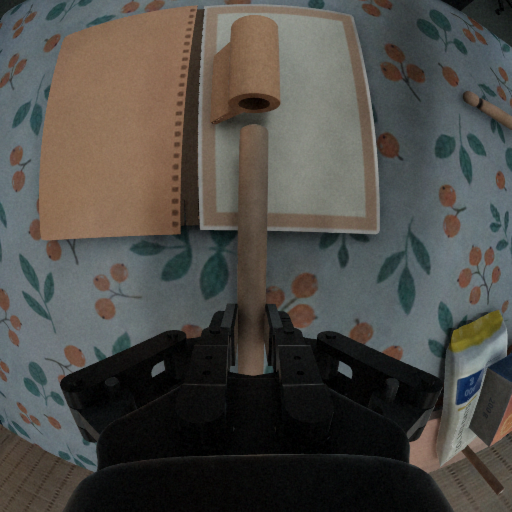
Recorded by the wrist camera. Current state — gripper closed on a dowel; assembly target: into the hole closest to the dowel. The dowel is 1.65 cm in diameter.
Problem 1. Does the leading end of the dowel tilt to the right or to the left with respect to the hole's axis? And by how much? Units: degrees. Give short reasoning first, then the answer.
Leading end at (254, 126)
50 mm back along its center line: (252, 210)
If it were straight, that would be at (253, 210)
The difference has a component of 1.2 px to the left
At about 1.78 px/mm, that's 1.2 / 1.78 = 0.7 mm
Its back end leans asin(0.7 / 50) = 1° that way, so its leading end points to the right
So: Right, 1 deg
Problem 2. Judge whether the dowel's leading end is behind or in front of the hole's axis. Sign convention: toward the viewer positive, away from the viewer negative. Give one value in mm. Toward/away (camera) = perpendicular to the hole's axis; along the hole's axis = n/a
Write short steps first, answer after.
Leading end at (254, 126), hole at (254, 103)
Gap along the axis ≈ 15.4 mm
Pushed straight in, it lands at (254, 102)
Its miss has a component of 1.3 px toward the viewer
Scale that way ≈ 0.65 px/mm
Offset = 1.3 / 0.65 = 2.0 mm
So: +2.0
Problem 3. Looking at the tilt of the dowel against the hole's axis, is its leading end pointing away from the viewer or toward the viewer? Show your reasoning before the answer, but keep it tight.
If it were straight, the dowel would be seen about 71° from end-on
It's seen about 69° from end-on
Its back end leans 71 - 69 = 2° toward the viewer, so its leading end points away from the viewer
So: Away
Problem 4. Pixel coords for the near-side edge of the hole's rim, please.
(254, 97)
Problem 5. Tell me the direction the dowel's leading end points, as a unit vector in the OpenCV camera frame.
[0.02, -0.99, -0.14]
